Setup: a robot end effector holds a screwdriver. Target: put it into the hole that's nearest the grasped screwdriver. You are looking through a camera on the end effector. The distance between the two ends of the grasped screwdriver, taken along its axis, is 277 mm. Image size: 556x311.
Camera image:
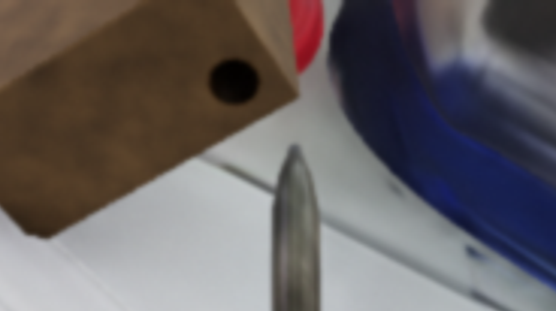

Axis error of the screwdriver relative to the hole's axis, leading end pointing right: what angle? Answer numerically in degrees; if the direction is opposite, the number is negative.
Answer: 5
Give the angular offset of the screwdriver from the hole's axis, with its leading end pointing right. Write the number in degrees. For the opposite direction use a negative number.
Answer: 5
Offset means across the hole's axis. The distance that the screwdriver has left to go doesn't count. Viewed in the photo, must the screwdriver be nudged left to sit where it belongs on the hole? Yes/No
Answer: Yes
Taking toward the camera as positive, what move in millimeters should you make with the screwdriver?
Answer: -2.6 mm
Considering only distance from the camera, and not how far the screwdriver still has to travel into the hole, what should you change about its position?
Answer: Move it farther from the camera
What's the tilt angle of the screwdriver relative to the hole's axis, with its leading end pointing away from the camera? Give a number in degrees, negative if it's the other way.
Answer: -9
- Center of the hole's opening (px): (234, 82)
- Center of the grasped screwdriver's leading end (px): (295, 147)
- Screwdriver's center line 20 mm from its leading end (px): (293, 257)
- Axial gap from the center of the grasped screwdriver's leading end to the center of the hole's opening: 21.3 mm
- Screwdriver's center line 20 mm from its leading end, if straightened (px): (305, 237)
